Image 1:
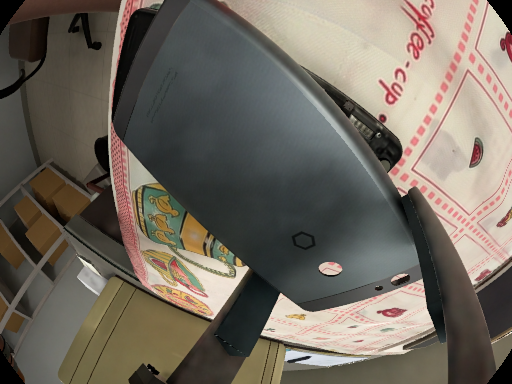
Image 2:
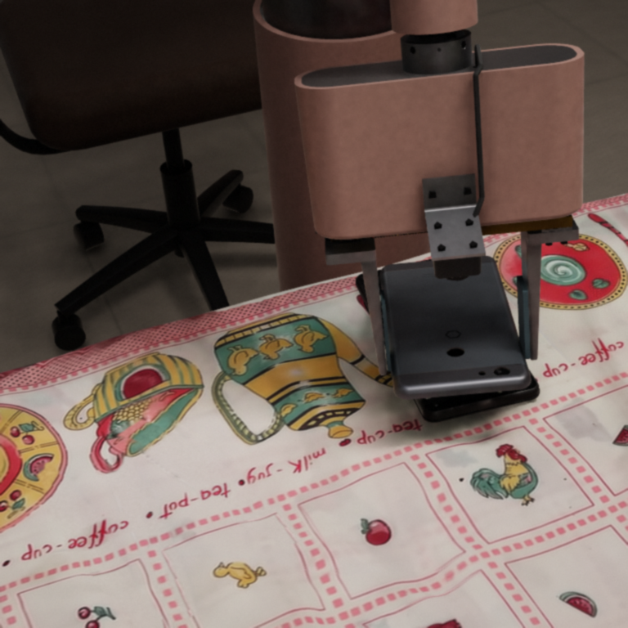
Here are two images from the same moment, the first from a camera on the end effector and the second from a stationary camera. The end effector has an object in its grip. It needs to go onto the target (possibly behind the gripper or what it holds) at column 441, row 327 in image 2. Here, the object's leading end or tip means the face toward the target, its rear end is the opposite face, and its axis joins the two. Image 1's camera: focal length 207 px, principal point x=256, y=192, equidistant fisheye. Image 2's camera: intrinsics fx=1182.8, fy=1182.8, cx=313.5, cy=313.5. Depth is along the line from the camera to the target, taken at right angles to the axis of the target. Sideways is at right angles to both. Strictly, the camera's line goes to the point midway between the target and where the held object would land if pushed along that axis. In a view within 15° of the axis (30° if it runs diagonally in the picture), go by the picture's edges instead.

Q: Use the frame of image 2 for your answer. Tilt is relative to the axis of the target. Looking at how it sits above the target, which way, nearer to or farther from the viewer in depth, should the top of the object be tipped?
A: Toward the viewer
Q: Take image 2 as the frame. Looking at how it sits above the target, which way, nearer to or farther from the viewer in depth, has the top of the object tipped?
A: Away from the viewer
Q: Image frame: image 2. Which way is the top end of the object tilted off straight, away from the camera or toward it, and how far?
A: Away from the camera, 7.6 degrees
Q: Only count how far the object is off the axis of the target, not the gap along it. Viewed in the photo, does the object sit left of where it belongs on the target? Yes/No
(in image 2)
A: No
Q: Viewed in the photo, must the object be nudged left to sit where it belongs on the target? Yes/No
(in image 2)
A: Yes
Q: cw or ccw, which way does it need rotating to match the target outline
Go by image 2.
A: ccw
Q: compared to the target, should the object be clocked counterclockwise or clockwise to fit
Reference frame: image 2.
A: counterclockwise
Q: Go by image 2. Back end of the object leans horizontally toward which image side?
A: Left
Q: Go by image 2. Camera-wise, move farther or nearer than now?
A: Farther
